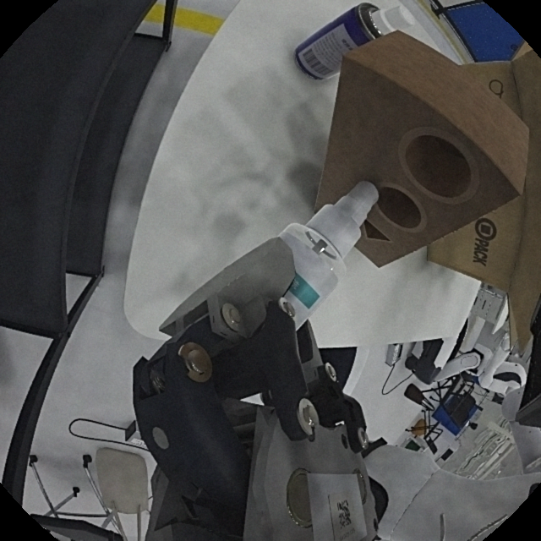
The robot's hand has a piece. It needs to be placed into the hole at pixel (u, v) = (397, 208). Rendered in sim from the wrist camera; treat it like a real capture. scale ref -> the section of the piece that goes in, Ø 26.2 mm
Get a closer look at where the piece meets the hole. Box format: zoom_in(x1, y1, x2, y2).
zoom_in(240, 90, 460, 310)
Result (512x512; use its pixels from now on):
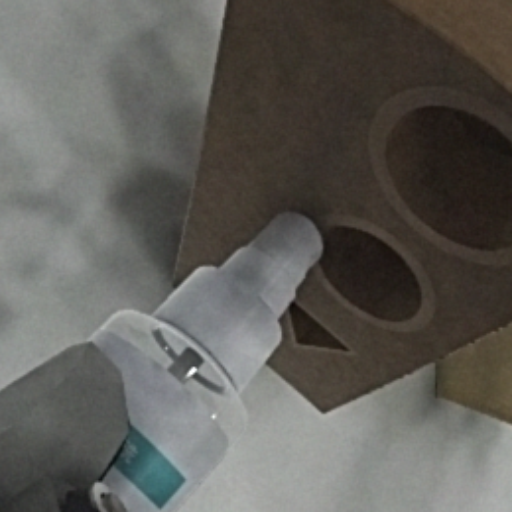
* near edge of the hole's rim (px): (393, 248)
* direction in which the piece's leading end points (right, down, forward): [0.68, -0.74, 0.05]
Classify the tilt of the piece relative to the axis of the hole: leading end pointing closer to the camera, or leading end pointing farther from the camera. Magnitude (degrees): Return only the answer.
0 deg
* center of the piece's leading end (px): (301, 232)
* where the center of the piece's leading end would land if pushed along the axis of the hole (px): (306, 227)
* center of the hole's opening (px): (367, 276)
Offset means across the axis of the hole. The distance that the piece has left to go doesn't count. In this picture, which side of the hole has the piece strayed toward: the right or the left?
It has strayed toward the left.
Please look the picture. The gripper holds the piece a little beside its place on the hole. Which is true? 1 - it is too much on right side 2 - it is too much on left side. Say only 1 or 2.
2
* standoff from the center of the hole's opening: 2.3 mm
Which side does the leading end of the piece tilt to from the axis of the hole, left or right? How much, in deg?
right, 1 deg
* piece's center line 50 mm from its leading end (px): (175, 376)
